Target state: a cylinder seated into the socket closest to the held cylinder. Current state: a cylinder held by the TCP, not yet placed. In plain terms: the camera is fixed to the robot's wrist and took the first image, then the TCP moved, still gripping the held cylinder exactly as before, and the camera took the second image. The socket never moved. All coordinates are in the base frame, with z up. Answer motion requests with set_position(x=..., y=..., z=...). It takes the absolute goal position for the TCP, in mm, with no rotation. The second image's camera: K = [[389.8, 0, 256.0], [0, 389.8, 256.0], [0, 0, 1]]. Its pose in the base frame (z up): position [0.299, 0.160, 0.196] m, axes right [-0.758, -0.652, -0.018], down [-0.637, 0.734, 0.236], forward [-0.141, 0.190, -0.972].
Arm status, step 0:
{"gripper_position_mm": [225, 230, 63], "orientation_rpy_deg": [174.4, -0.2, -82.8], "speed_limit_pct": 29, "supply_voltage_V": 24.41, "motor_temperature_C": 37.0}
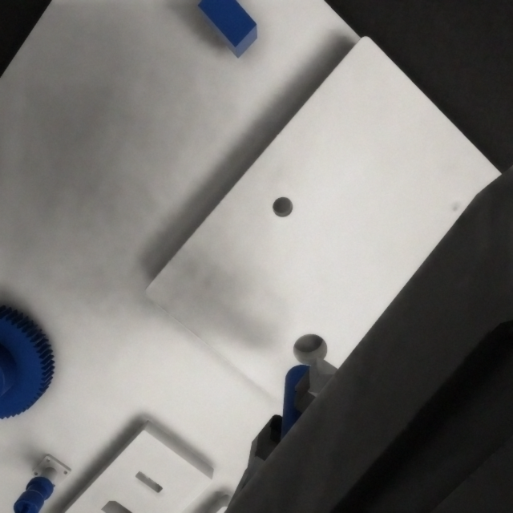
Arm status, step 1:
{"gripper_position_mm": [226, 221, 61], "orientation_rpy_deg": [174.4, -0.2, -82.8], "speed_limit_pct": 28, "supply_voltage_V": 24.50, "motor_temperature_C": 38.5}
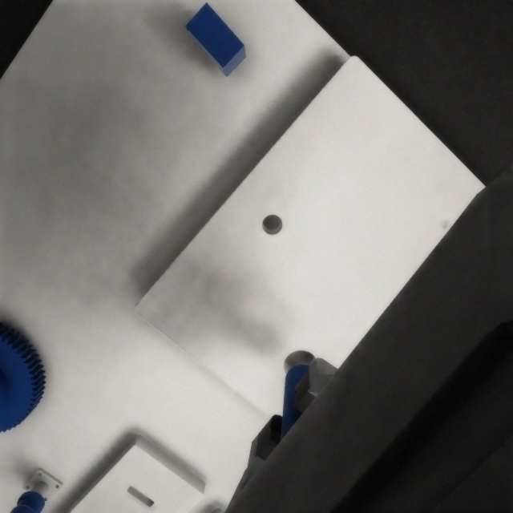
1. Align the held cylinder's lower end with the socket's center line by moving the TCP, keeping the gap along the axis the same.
set_position(x=223, y=223, z=61)
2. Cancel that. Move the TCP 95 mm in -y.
set_position(x=226, y=126, z=61)
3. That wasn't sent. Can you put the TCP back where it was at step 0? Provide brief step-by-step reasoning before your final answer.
Now at [226, 221, 61]
Move by [-1, 9, 2]
x: 226 - 1 = 225
y: 221 + 9 = 230
z: 61 + 2 = 63
=> set_position(x=225, y=230, z=63)
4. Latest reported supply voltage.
24.50 V
